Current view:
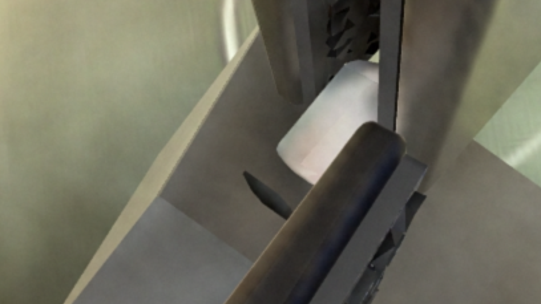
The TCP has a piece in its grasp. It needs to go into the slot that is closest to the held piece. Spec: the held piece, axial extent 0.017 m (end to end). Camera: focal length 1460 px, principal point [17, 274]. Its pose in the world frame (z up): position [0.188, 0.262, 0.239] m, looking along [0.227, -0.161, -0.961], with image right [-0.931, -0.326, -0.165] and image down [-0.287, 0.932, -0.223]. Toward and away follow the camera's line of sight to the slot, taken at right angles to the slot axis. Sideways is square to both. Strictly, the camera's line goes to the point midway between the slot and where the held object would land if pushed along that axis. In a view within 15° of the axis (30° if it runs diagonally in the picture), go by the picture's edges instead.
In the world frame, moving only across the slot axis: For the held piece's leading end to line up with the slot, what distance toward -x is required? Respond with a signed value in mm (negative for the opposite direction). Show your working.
Move to the right ≈ -0.3 mm, along [-0.91, 0.38, -0.18]
Move away from the viewer ≈ -1.7 mm, along [-0.18, -0.73, -0.66]
x: -0.3 × -0.91 + -1.7 × -0.18 = 0.6 mm
=> -0.6
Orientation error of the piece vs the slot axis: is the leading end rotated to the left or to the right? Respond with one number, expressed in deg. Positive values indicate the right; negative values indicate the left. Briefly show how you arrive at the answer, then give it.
Leading end at [297, 172]
10 mm back along its center line: [349, 110]
If it were straight, that would be at [350, 112]
The difference has a component of 1.7 px to the left
At about 9.59 px/mm, that's 1.7 / 9.59 = 0.2 mm
Its back end leans asin(0.2 / 10) = 1° that way, so its leading end points to the right
=> 1
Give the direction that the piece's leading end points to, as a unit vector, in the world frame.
[0.37, 0.58, -0.73]
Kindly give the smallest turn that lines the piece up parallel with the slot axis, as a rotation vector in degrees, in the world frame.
[0, -1, -1]
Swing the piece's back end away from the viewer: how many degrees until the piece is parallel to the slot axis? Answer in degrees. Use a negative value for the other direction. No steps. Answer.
0
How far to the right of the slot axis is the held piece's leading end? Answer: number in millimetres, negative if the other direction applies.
0.3
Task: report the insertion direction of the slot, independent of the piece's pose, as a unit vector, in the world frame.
[0.38, 0.57, -0.73]
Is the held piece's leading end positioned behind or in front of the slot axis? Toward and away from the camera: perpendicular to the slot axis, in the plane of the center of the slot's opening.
behind
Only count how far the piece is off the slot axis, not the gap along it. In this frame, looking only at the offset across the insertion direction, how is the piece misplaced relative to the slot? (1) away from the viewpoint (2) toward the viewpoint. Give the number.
1
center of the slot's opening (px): [270, 198]
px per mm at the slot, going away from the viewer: 5.3
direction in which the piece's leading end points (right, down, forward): [-0.41, 0.60, 0.69]
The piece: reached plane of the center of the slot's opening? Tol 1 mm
no
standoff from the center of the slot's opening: 3.7 mm
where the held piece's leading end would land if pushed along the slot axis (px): [278, 193]
